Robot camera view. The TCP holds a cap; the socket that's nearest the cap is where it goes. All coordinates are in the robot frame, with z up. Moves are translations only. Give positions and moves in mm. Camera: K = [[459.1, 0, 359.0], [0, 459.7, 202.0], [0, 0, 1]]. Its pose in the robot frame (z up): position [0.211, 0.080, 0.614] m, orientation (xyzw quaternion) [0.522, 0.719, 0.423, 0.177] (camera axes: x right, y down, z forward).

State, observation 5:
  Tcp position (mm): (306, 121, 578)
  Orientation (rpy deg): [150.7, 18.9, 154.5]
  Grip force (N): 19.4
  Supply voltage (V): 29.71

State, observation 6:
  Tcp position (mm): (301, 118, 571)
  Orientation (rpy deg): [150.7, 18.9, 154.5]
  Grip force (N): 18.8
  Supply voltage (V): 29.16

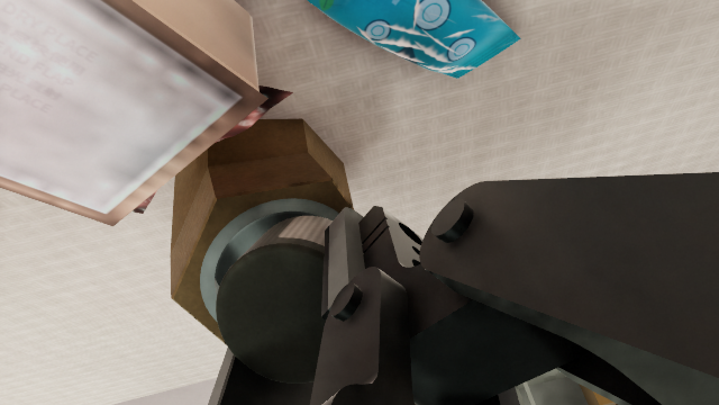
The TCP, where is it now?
(301, 118, 571)
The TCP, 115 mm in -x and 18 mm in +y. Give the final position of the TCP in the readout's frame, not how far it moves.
(186, 136, 571)
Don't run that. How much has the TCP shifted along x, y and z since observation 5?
(-5, -3, -7)
